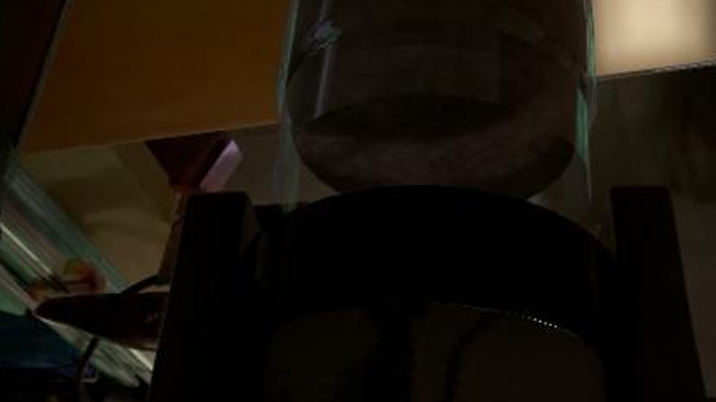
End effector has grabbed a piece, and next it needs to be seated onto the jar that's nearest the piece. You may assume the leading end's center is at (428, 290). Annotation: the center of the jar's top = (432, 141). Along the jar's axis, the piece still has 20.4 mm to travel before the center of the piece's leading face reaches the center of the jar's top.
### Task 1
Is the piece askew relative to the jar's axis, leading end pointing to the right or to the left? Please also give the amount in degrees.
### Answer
0°
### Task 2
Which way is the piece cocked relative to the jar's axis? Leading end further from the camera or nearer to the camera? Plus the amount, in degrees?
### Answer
0°
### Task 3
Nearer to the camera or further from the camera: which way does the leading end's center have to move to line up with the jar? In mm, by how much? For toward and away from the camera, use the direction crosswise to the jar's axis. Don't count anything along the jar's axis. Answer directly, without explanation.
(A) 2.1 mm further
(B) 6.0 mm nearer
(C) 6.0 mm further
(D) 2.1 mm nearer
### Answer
D
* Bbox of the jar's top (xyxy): [291, 44, 577, 217]
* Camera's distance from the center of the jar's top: 13.0 cm
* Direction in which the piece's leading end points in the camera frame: [0.05, -0.81, 0.59]
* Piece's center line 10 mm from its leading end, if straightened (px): (424, 368)
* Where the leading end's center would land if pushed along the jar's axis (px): (434, 150)
